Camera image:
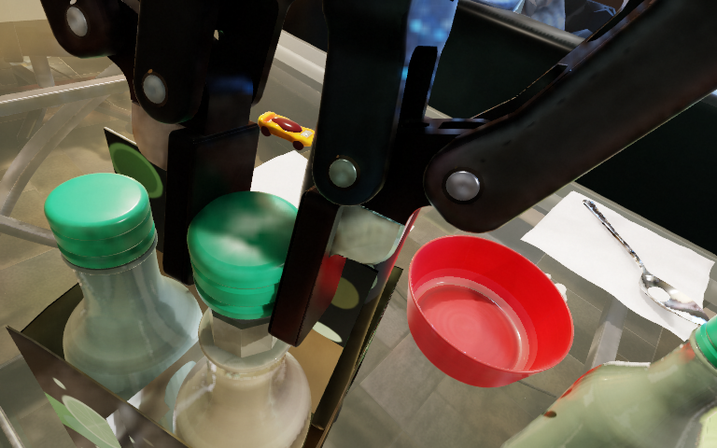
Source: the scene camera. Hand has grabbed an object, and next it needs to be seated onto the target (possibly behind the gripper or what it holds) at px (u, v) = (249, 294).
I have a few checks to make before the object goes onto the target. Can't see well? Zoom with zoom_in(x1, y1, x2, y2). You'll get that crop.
zoom_in(170, 180, 370, 380)
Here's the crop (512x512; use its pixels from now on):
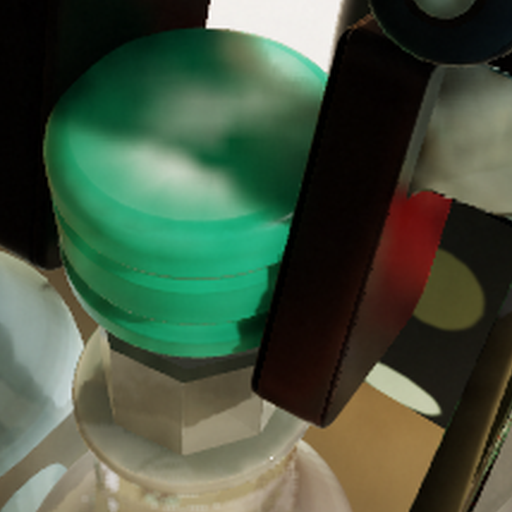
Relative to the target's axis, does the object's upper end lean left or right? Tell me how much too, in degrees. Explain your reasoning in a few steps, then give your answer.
Bottom at (209, 240)
10 mm back along its center line: (207, 171)
If it were straight, that would be at (212, 166)
The difference has a component of 4.5 px left
At about 11.82 px/mm, that's 4.5 / 11.82 = 0.4 mm
Its upper end leans asin(0.4 / 10) = 2° that way, so its bottom points right
Answer: 2° left
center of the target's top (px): (203, 293)
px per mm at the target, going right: 10.4
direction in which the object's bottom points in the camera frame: [-0.17, 0.69, 0.70]
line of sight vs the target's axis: 37°
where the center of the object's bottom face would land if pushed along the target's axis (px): (207, 295)
